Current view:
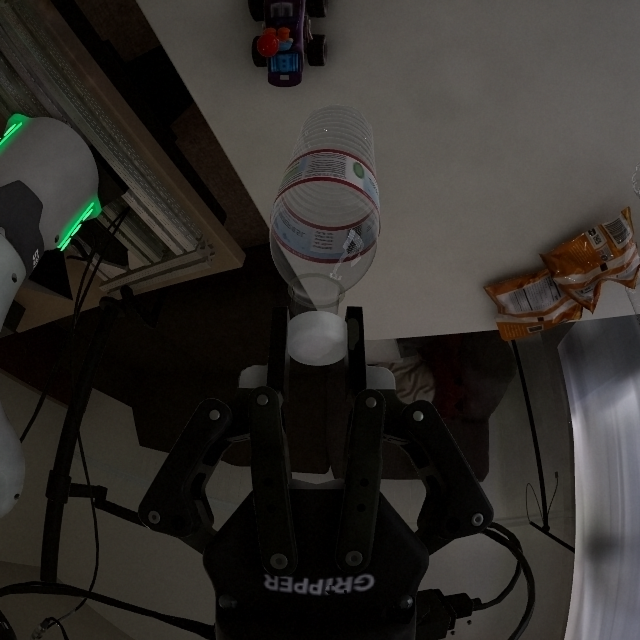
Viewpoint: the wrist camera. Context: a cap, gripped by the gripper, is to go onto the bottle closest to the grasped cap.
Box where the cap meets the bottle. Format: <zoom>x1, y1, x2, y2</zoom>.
<zoom>260, 250, 380, 370</zoom>
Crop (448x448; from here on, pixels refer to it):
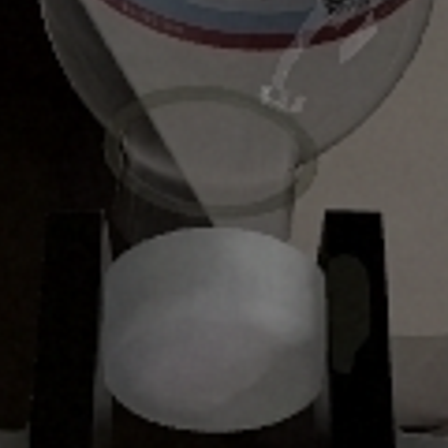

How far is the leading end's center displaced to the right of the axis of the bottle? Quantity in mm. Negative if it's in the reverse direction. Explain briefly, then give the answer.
Leading end at (215, 298), bottle at (201, 224)
Gap along the axis ≈ 8.8 mm
Pushed straight on, it lands at (222, 238)
Its miss has a component of 22.5 px right
Scale that way ≈ 7.98 px/mm
Offset = 22.5 / 7.98 = 2.8 mm
Final answer: +2.8

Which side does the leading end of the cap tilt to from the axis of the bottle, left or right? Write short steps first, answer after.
Leading end at (215, 298)
10 mm back along its center line: (214, 367)
If it were straight, that would be at (206, 371)
The difference has a component of 6.6 px right
At about 8.47 px/mm, that's 6.6 / 8.47 = 0.8 mm
Its tail end leans asin(0.8 / 10) = 5° that way, so its leading end points left
Final answer: left

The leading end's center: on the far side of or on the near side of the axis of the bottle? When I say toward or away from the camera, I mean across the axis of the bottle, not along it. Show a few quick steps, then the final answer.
Leading end at (215, 298), bottle at (201, 224)
Gap along the axis ≈ 8.8 mm
Pushed straight on, it lands at (222, 238)
Its miss has a component of 11.8 px to the far side
Scale that way ≈ 4.32 px/mm
Offset = 11.8 / 4.32 = 2.7 mm
Final answer: far side

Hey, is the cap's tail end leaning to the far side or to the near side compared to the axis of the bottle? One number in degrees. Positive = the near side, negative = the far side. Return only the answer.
+7

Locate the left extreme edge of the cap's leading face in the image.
(99, 291)

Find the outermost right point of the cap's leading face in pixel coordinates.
(329, 305)

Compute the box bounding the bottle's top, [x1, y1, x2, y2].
[112, 171, 291, 270]

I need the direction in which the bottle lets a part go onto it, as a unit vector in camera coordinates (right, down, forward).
[0.10, -0.85, 0.52]

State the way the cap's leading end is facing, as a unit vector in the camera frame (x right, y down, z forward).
[0.01, -0.79, 0.61]

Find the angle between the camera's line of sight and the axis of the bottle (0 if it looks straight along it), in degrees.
57°

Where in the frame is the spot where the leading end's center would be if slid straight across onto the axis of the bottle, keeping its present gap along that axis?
(193, 284)
